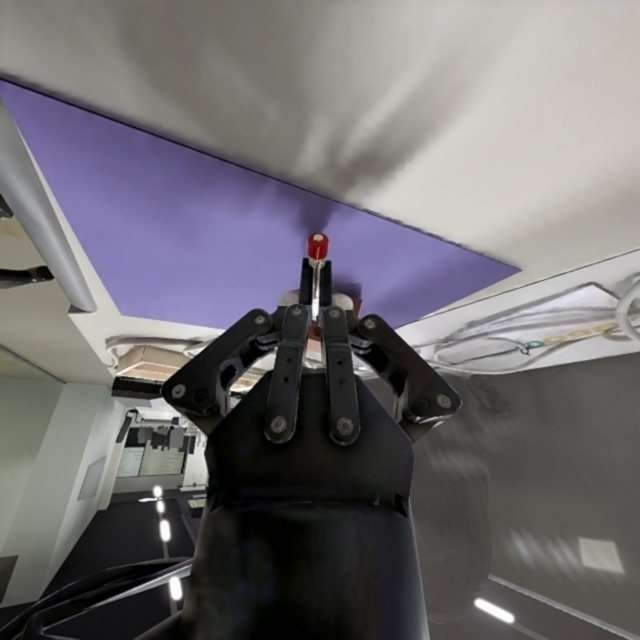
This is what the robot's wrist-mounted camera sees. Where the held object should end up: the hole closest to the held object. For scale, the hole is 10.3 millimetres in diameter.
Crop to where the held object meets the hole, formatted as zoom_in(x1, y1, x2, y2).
zoom_in(270, 250, 370, 350)
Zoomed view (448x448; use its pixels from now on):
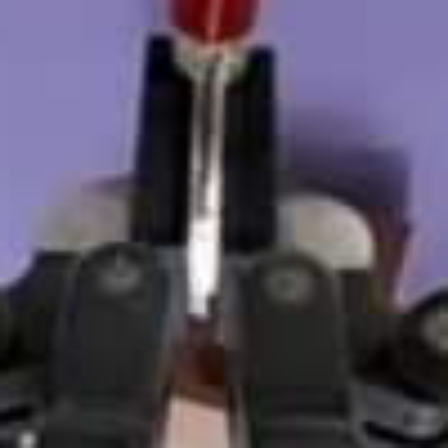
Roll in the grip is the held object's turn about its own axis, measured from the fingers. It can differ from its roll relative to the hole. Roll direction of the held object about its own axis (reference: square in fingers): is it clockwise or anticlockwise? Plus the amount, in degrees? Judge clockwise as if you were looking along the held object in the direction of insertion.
17° clockwise
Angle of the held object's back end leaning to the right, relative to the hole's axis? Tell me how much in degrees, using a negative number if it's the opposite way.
9
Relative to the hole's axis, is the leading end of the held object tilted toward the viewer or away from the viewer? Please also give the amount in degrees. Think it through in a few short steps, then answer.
Leading end at (197, 311)
50 mm back along its center line: (207, 118)
If it were straight, that would be at (165, 172)
The difference has a component of 48.4 px away from the viewer
At about 6.11 px/mm, that's 48.4 / 6.11 = 7.9 mm
Its back end leans asin(7.9 / 50) = 9° that way, so its leading end points toward the viewer
Answer: 9° toward
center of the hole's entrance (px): (218, 364)
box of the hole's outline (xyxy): [191, 339, 244, 388]
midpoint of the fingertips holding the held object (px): (209, 87)
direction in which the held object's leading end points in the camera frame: [-0.05, 0.55, 0.83]
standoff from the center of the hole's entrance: 26.5 mm
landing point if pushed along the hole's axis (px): (209, 363)
